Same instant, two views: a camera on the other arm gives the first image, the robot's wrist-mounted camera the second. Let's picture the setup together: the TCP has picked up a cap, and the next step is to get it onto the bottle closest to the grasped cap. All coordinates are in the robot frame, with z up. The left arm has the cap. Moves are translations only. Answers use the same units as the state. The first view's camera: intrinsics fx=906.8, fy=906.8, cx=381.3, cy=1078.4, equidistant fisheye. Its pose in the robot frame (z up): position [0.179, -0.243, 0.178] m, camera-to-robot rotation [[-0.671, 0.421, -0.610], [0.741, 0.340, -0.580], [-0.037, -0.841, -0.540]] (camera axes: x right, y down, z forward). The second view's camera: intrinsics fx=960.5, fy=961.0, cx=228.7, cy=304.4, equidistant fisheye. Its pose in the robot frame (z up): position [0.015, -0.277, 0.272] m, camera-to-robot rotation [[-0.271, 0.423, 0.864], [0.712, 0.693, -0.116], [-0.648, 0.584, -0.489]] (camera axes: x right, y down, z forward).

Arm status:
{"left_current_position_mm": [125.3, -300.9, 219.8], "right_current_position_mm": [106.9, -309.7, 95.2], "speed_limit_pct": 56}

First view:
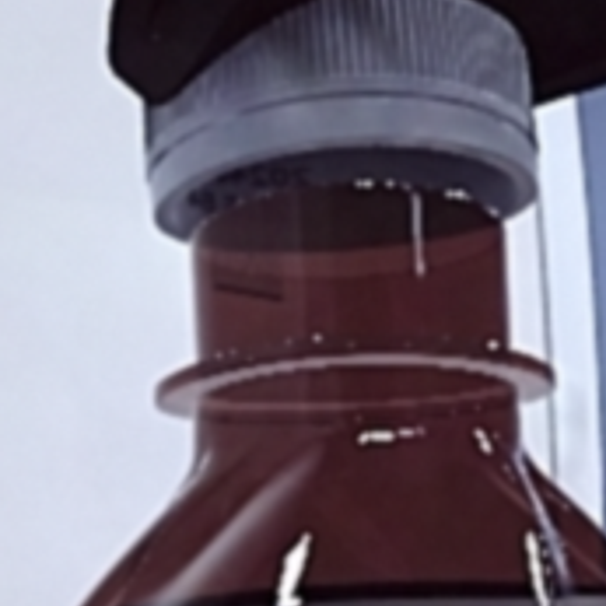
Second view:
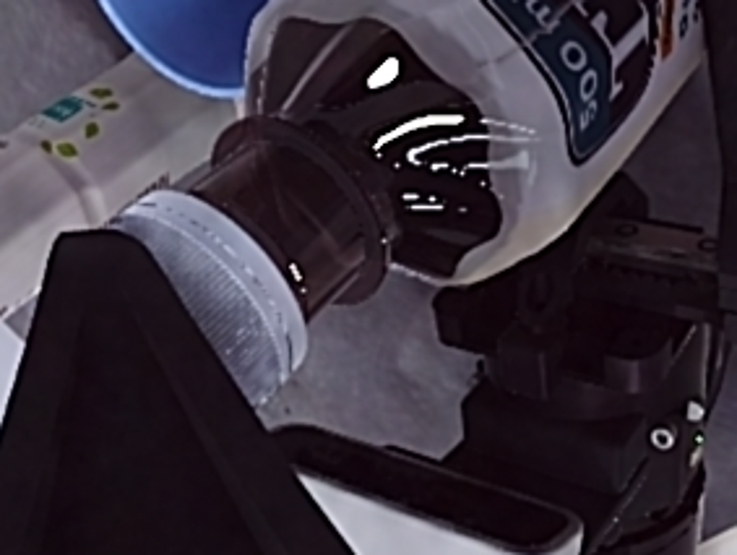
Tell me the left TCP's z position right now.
219.8
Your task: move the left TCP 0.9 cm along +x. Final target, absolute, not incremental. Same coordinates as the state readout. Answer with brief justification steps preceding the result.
Now at [125.3, -300.9, 219.8]
Move by [9.0, 0.0, 0.0]
x: 125.3 + 9.0 = 134.3
y: -300.9 + 0.0 = -300.9
z: 219.8 + 0.0 = 219.8
=> [134.3, -300.9, 219.8]
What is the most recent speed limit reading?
56%
